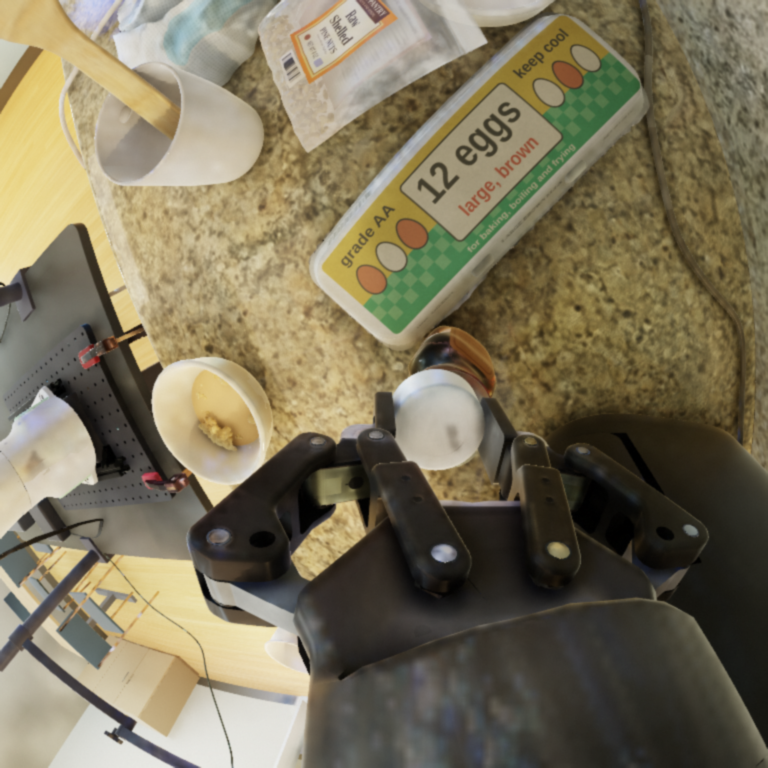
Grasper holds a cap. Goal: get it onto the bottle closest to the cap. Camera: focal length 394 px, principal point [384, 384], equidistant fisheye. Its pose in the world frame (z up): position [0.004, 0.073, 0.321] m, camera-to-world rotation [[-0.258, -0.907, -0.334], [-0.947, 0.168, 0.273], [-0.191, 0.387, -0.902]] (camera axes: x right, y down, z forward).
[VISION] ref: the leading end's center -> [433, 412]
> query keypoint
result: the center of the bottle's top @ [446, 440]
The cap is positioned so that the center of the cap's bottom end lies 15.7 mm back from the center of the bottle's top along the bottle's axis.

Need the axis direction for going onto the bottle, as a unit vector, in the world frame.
[0.00, 0.00, -1.00]

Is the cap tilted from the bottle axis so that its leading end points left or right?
Left

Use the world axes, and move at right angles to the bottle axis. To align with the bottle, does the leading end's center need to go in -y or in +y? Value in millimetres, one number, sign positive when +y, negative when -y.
-0.1

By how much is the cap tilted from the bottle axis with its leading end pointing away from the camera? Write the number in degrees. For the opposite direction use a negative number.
+7

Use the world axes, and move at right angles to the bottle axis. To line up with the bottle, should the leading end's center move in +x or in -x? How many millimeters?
-x, 24.2 mm

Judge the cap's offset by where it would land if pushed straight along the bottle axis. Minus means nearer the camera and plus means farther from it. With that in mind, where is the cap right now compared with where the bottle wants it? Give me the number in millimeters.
-23.0 mm

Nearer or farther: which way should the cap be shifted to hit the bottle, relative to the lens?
Farther

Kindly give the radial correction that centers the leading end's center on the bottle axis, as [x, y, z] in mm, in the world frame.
[-24.2, -0.1, 0.0]

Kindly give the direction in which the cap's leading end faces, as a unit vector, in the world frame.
[-0.05, 0.21, -0.98]
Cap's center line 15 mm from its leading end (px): [438, 425]
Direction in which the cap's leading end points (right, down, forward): [0.00, -0.29, 0.96]
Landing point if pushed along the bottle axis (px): [436, 398]
